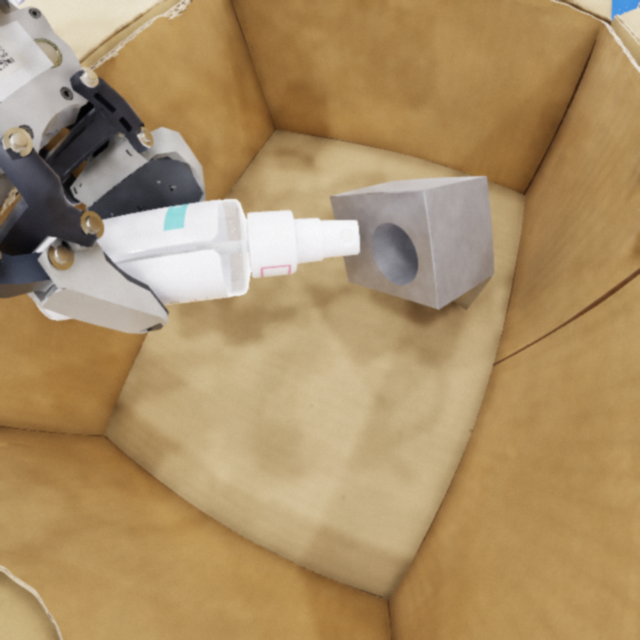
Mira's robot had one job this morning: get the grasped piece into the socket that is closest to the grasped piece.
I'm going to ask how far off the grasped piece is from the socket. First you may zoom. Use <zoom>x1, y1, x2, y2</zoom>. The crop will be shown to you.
<zoom>110, 50, 500, 440</zoom>
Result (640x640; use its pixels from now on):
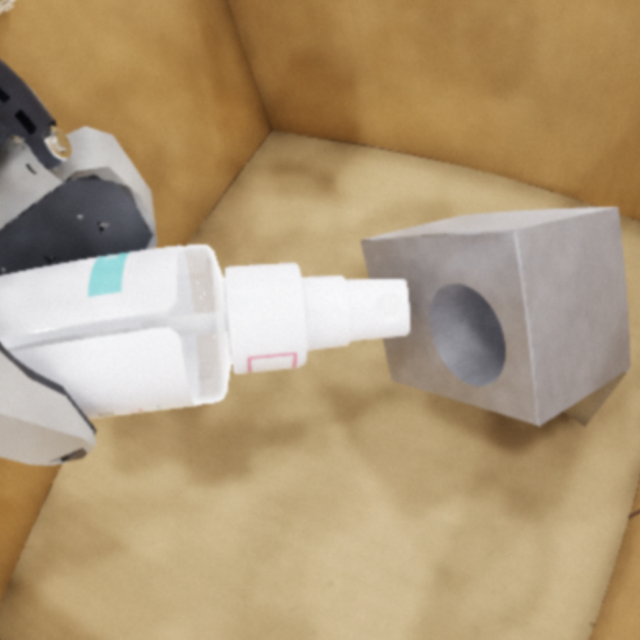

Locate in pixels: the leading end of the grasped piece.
[405, 307]

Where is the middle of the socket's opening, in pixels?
[465, 335]

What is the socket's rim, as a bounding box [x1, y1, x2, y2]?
[429, 283, 505, 386]

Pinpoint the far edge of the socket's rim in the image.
[434, 345]

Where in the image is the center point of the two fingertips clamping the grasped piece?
[96, 369]

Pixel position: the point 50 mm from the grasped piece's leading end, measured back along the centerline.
[208, 323]

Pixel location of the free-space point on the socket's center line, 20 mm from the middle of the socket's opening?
[403, 362]

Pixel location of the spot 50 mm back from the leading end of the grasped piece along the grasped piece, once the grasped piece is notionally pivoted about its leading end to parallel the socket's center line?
[226, 375]

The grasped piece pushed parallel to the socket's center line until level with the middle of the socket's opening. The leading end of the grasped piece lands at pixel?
[423, 300]

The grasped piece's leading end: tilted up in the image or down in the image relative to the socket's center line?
down

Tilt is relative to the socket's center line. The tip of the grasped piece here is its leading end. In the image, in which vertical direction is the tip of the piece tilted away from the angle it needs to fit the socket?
Down

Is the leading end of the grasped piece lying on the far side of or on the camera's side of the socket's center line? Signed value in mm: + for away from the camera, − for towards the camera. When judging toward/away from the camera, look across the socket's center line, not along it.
10.7

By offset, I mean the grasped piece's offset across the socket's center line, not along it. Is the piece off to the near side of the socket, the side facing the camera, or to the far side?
far

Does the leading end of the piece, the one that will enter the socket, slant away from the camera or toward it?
toward

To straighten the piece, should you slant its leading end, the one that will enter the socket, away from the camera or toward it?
away

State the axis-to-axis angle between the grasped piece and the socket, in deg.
23 degrees
